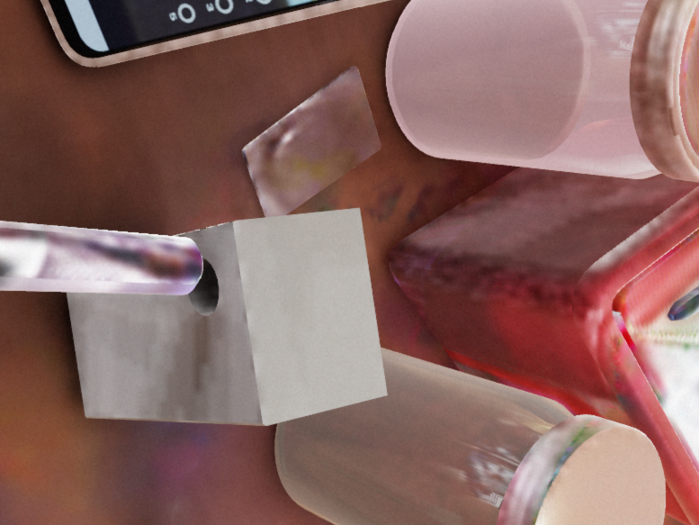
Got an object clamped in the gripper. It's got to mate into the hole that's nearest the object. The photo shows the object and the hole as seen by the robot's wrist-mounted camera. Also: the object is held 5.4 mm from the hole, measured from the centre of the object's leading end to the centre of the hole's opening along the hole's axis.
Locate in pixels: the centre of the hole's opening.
(202, 286)
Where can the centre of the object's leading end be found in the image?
(193, 266)
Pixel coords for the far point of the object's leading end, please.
(179, 268)
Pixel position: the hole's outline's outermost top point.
(198, 257)
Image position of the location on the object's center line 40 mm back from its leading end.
(31, 257)
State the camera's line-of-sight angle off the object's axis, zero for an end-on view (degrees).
54°
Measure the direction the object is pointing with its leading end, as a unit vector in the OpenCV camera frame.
[0.76, 0.03, 0.65]
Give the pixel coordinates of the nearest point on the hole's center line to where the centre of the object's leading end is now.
(182, 289)
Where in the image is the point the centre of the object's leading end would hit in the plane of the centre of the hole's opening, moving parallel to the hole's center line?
(213, 264)
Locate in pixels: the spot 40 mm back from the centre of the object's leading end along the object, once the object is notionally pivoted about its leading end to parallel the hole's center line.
(26, 288)
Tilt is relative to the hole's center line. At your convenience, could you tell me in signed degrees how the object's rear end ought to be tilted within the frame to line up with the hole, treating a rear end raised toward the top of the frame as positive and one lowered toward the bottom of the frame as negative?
-9°
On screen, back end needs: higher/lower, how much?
Lower, 9°
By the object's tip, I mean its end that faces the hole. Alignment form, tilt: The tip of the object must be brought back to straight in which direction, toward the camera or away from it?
The tip must be brought back 4° toward the camera.
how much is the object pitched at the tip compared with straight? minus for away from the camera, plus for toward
-4°
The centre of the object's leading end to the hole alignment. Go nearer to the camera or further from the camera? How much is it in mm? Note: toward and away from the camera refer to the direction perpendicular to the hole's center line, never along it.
Further, 6 mm
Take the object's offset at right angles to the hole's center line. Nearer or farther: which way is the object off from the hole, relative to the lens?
Nearer
